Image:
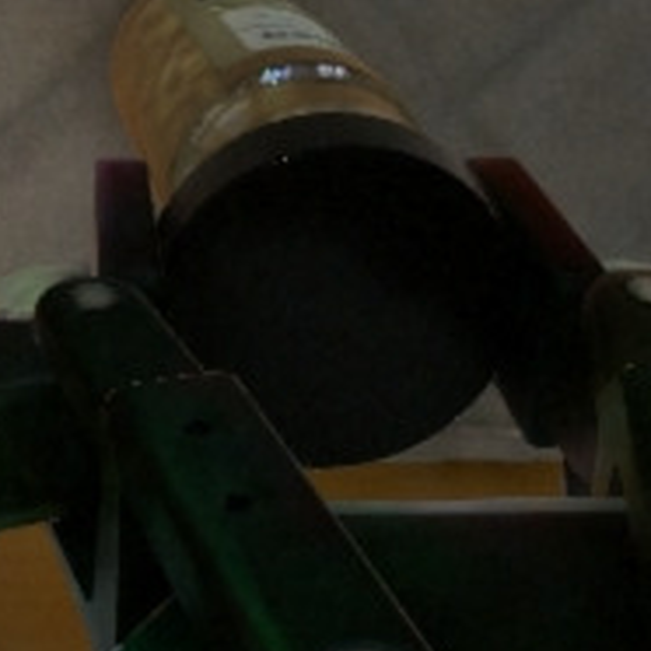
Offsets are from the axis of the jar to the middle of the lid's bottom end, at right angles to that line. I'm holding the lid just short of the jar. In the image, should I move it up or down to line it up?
down
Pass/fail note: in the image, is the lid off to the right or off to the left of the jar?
Off to the left
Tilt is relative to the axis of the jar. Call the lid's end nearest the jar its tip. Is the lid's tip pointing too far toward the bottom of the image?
No
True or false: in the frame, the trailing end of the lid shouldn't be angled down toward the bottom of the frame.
True
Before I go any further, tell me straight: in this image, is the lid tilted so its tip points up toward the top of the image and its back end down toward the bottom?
Yes
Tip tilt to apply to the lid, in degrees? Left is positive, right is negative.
+6°
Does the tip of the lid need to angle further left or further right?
Further left
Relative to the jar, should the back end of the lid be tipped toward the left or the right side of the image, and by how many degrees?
Toward the right side, 6 degrees
